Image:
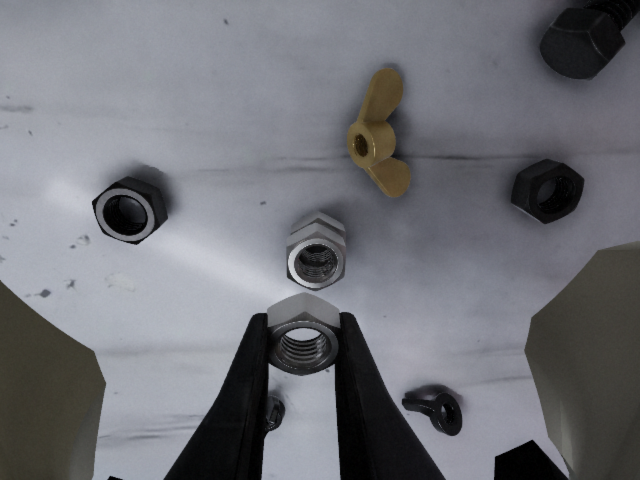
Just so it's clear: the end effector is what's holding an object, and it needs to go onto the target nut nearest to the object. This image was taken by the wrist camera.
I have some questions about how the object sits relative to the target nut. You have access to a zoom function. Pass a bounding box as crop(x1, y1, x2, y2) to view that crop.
crop(240, 210, 430, 400)
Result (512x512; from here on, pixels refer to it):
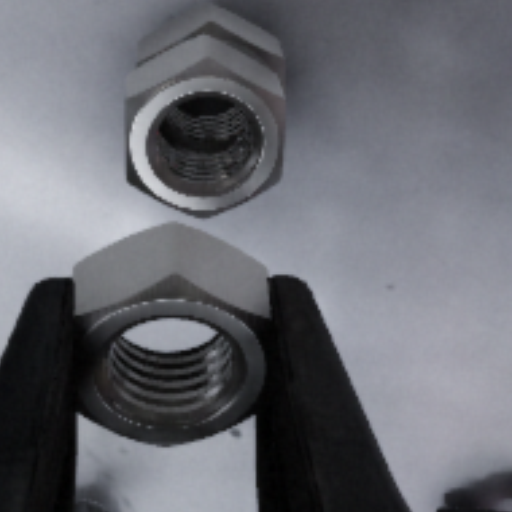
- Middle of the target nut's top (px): (204,144)
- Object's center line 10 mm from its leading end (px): (170,360)
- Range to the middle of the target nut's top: 14.2 cm
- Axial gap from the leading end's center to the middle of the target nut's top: 26.5 mm
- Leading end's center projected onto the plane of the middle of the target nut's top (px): (166,196)
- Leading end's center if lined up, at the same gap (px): (215,242)

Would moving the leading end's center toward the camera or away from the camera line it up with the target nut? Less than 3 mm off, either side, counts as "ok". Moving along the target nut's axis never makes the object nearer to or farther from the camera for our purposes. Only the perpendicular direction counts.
Toward

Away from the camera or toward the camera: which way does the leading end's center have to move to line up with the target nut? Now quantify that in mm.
Toward, 8.1 mm
